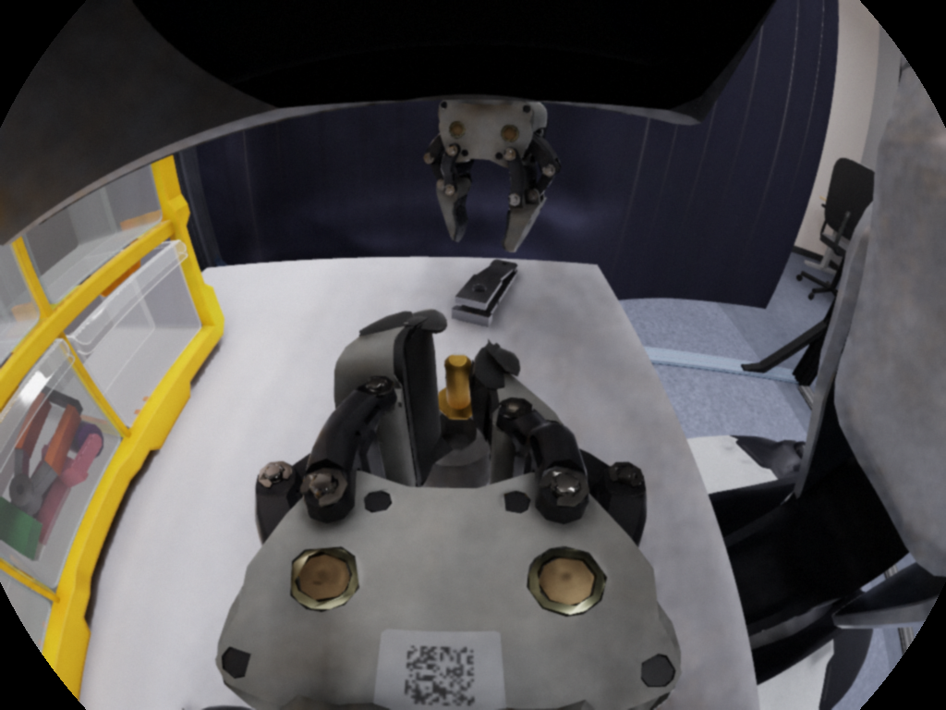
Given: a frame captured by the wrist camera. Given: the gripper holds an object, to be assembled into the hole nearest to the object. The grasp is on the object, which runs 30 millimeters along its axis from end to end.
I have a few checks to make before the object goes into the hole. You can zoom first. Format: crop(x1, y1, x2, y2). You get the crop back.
crop(360, 300, 560, 500)
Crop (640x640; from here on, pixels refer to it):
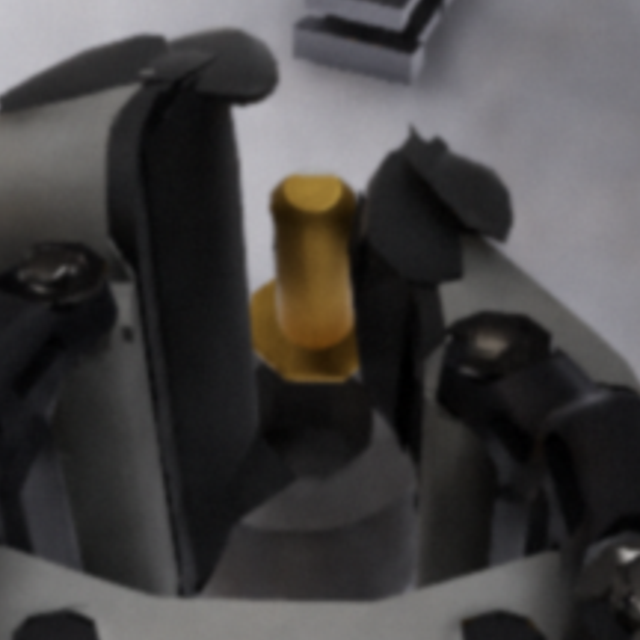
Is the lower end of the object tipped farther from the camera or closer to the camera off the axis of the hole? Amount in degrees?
Farther, 10°
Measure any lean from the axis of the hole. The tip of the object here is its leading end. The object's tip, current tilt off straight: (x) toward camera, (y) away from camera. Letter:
y
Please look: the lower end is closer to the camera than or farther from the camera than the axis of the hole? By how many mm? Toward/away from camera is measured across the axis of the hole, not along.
Farther, 0.2 mm
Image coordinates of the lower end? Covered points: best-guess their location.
(316, 326)
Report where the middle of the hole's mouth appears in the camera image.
(298, 415)
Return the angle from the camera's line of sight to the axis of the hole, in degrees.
38°
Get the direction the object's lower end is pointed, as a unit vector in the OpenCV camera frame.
[-0.02, 0.64, 0.77]
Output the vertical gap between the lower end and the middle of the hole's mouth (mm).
19.6 mm
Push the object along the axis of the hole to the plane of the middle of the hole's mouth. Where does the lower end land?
(315, 414)
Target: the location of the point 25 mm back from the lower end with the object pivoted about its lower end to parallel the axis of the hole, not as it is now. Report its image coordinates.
(317, 187)
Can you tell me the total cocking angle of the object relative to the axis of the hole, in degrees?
10°
